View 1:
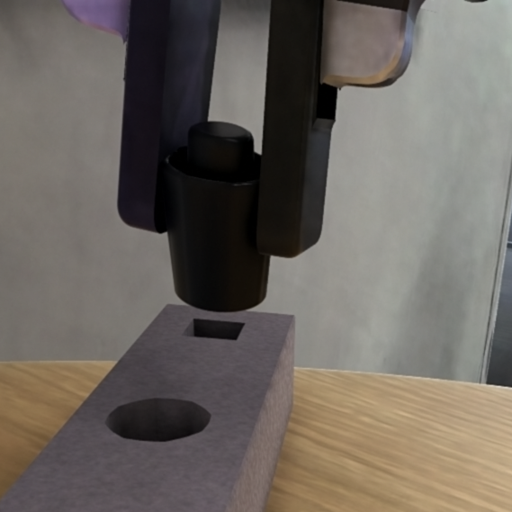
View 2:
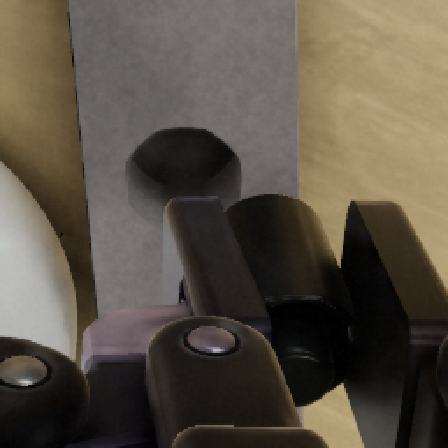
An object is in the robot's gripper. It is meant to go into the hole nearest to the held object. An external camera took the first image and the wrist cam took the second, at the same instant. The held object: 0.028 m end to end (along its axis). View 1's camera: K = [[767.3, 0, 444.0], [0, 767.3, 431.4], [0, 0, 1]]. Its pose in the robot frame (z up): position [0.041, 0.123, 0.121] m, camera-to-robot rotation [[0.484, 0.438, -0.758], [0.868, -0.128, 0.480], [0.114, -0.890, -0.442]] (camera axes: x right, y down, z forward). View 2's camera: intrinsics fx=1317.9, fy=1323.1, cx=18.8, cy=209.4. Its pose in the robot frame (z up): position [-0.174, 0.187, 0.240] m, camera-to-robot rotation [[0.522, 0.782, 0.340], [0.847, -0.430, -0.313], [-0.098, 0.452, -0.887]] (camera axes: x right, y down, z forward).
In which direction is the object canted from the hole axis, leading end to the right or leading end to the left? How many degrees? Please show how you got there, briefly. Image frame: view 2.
Leading end at [266, 238]
20 mm back along its center line: [285, 337]
If it were straight, that would be at [277, 315]
The difference has a component of 6.7 px to the right
At about 8.2 px/mm, that's 6.7 / 8.2 = 0.8 mm
Its tail end leans asin(0.8 / 20) = 2° that way, so its leading end points to the left
=> 2° left
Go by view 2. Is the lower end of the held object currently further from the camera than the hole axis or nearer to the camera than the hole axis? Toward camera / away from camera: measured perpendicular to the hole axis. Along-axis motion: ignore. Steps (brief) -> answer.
View 2: leading end at [266, 238], hole at [182, 181]
View 1: leading end at [221, 291], hole at [159, 418]
Let g be the gap along the axis, d the offset away from view 2's camera, and s the offset to the right in view 2
s ≈ 11.2 mm
In view 2 it looks 8.2 mm out along the axis: 0.43 g + 0.9 d - 0.06 s = 8.2
In view 1 it looks 21.9 mm out along the axis: 0.9 g - 0.43 d - 0.11 s = 21.9
Solving: g = 24.8 mm, d = -2.0 mm
=> Nearer
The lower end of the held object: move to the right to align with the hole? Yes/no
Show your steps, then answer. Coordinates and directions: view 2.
Leading end at [266, 238], hole at [182, 181]
Gap along the axis ≈ 24.7 mm
Pushed straight in, it lands at [255, 162]
Its miss has a component of 73.6 px to the right
Scale that way ≈ 6.55 px/mm
Offset = 73.6 / 6.55 = 11.2 mm
=> No
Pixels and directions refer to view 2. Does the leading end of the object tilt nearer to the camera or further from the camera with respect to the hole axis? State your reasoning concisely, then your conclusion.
Leading end at [266, 238]
20 mm back along its center line: [285, 337]
If it were straight, that would be at [277, 315]
The difference has a component of 24.4 px further from the camera
At about 6.89 px/mm, that's 24.4 / 6.89 = 3.5 mm
Its tail end leans asin(3.5 / 20) = 10° that way, so its leading end points nearer to the camera
=> Nearer
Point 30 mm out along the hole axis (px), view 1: [150, 259]
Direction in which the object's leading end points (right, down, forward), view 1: [-0.17, 0.79, 0.59]
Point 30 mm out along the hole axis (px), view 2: [185, 277]
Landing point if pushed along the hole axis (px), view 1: [223, 417]
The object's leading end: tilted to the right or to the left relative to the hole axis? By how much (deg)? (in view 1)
0°
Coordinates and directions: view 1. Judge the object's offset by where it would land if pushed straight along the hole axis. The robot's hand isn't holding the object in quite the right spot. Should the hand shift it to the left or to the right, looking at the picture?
It should shift it to the left.
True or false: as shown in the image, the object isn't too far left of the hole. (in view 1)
True
